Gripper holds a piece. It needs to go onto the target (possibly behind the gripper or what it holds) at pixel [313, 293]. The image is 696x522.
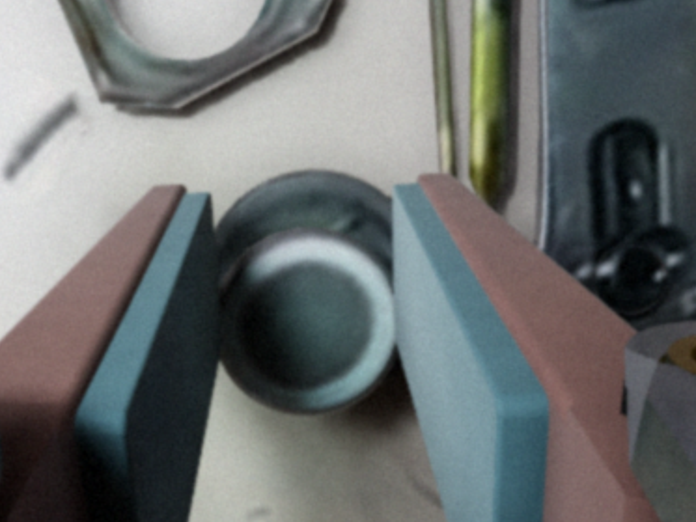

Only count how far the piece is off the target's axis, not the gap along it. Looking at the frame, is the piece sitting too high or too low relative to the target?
Too low
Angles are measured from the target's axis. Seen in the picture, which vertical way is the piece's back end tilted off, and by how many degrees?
Up, 5.7°
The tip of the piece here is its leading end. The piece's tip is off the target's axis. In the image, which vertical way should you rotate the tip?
Up
